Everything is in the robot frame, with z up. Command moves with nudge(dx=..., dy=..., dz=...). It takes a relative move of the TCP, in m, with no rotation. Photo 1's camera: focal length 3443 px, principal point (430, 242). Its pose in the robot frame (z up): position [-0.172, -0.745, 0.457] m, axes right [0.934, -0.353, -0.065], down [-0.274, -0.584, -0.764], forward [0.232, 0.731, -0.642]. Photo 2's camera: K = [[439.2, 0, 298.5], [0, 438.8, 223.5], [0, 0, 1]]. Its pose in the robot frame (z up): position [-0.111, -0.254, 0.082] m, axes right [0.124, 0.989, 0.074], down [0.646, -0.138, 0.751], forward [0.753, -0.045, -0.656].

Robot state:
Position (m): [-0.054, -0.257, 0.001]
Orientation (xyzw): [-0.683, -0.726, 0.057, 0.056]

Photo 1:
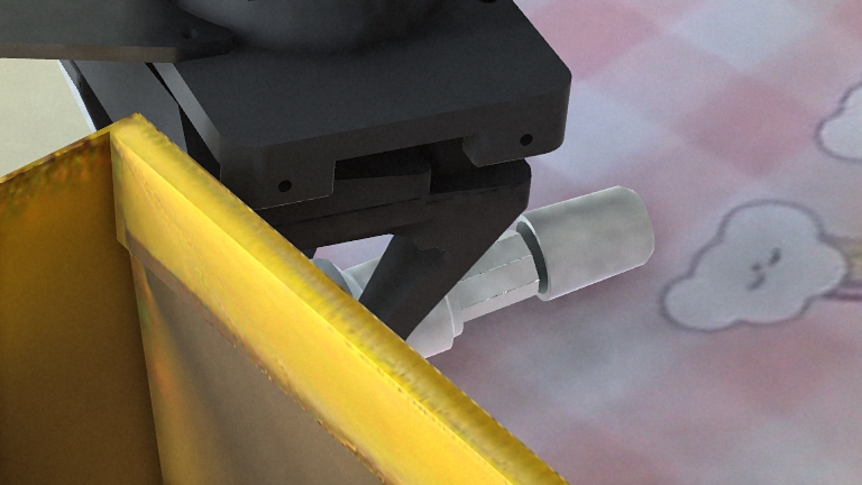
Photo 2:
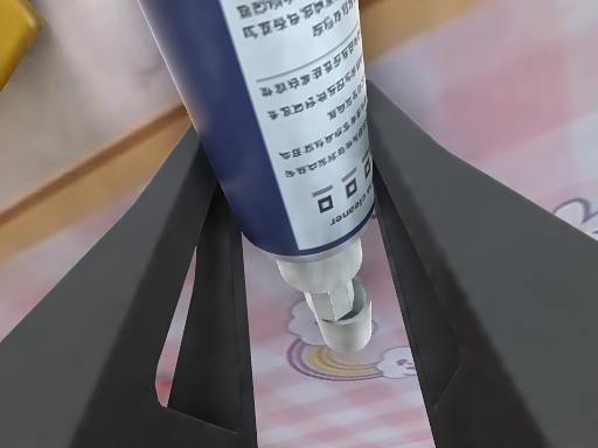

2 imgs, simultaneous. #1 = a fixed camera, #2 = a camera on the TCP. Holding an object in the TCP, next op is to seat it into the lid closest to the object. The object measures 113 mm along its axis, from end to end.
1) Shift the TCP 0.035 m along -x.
nudge(dx=-0.035, dy=0.000, dz=0.000)
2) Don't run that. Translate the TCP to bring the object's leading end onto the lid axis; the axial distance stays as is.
nudge(dx=0.000, dy=0.003, dz=-0.002)
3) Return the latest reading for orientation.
[-0.683, -0.726, 0.057, 0.056]
